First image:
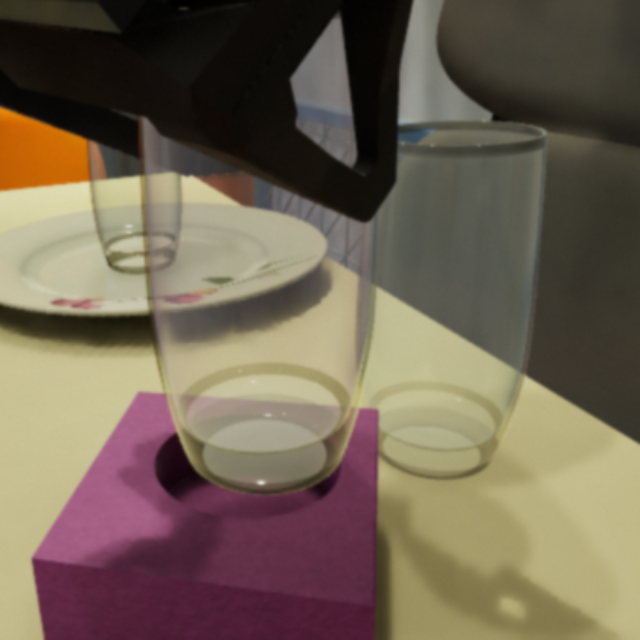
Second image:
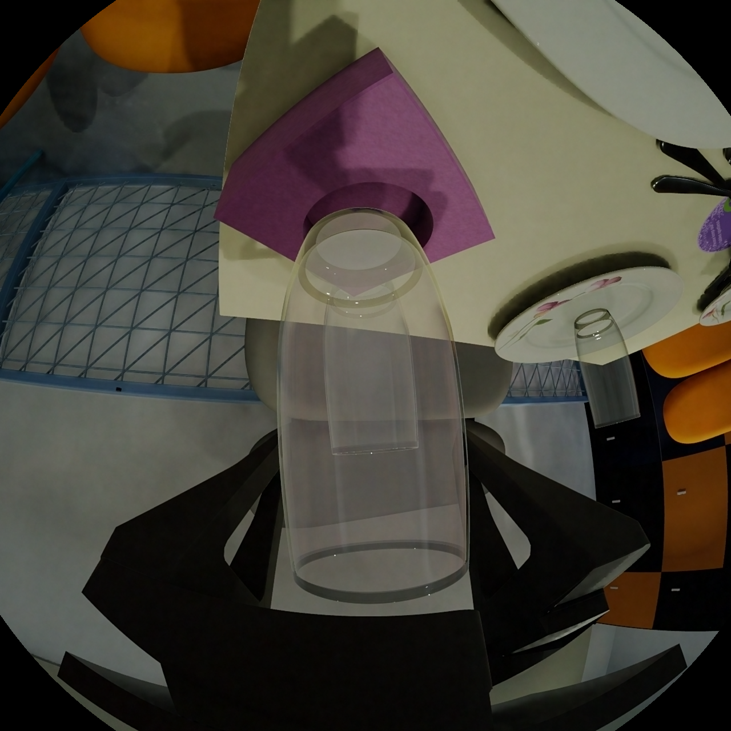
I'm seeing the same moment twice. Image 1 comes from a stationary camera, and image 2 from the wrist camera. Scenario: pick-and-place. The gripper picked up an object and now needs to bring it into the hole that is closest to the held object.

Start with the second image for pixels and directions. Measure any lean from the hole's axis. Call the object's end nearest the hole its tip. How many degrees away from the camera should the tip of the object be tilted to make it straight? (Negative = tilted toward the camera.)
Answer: -2°
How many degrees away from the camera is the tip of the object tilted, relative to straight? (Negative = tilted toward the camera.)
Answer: 2°
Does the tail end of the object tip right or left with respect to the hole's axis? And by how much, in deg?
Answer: 0°
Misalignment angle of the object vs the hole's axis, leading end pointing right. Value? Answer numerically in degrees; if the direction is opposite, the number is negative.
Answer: 0
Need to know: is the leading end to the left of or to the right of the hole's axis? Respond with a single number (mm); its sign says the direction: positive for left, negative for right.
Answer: 5.1
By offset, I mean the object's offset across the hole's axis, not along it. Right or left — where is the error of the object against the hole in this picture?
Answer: Left
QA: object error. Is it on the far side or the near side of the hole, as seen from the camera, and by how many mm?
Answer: Far side, 3.2 mm
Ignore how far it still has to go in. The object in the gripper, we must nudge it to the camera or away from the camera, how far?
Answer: To the camera, 3.2 mm.
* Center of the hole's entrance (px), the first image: [246, 460]
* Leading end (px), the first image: [264, 452]
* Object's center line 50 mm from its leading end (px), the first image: [260, 312]
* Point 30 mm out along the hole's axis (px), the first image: [244, 379]
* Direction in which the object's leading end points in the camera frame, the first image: [0.07, 0.92, 0.39]
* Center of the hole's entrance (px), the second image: [368, 232]
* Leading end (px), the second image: [358, 244]
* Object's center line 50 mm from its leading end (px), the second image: [365, 339]
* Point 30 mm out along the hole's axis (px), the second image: [374, 284]
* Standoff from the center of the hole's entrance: 3.9 mm
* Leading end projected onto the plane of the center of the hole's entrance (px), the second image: [358, 238]
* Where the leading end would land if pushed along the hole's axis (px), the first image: [264, 462]
